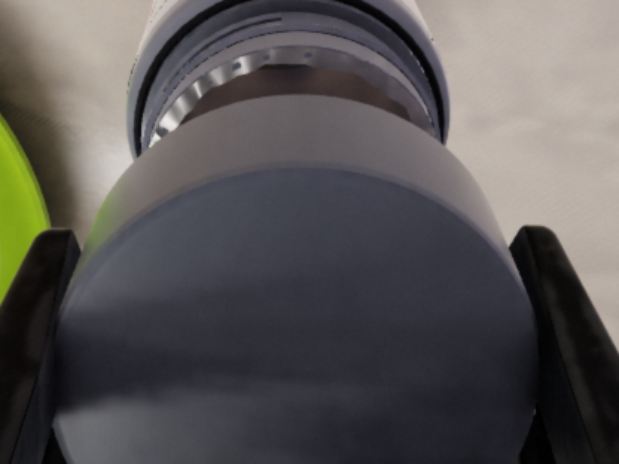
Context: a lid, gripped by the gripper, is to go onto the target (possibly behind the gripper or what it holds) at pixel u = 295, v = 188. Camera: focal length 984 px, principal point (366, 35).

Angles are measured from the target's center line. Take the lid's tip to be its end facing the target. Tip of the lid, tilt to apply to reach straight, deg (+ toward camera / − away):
3°
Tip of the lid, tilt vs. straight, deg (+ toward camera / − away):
-3°
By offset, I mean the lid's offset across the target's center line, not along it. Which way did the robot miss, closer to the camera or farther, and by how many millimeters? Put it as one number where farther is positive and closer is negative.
+2 mm
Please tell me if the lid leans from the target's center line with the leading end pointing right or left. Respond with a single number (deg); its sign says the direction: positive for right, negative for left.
1
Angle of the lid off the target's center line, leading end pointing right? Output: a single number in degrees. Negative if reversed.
1
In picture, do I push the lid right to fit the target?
Yes
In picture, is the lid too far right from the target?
No
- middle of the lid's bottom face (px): (297, 294)
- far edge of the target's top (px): (304, 315)
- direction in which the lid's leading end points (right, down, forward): [-0.07, -0.29, 0.95]
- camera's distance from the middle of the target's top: 13.5 cm
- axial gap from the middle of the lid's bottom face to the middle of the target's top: 0.021 m
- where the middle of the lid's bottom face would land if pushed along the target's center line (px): (291, 201)
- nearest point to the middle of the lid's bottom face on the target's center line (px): (302, 278)
